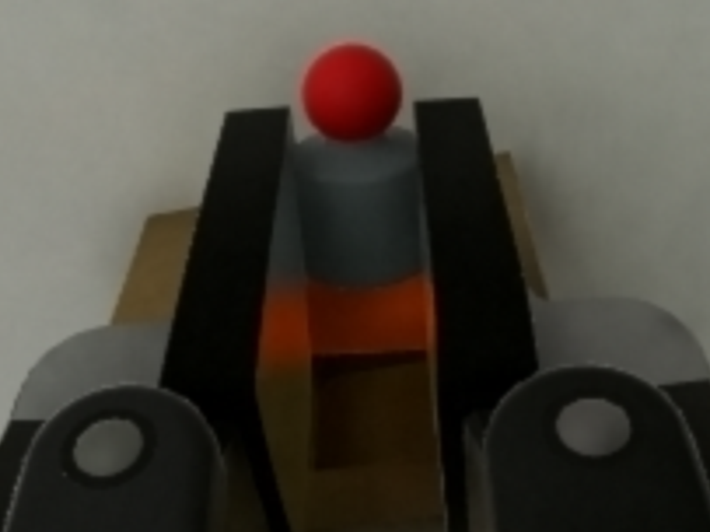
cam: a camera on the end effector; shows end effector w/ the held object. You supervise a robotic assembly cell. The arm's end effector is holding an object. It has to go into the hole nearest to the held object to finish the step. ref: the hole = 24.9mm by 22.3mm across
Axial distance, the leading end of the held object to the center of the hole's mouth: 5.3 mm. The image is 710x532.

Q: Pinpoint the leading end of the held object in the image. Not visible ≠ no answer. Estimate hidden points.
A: (371, 310)
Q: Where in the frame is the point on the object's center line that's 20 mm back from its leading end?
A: (355, 148)
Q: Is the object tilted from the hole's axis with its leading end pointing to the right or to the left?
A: left
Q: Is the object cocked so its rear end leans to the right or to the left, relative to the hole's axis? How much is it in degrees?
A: 8° right
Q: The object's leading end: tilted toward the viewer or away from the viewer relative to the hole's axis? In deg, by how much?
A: 5° toward
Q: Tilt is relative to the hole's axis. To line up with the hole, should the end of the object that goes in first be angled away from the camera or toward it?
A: away
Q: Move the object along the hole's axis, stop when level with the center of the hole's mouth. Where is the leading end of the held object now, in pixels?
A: (380, 342)
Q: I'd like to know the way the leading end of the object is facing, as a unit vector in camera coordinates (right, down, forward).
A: [0.06, 0.88, 0.47]
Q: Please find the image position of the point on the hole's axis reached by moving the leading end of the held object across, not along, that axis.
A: (374, 341)
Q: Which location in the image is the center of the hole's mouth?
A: (384, 373)
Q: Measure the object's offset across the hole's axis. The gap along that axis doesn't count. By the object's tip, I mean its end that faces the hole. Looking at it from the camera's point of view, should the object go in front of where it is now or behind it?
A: front
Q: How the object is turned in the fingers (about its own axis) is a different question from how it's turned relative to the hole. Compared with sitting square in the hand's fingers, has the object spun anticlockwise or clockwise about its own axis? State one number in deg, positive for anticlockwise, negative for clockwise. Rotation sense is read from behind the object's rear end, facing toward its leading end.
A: -1
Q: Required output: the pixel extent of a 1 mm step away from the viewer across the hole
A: 6.4
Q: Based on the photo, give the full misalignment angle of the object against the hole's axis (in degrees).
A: 10
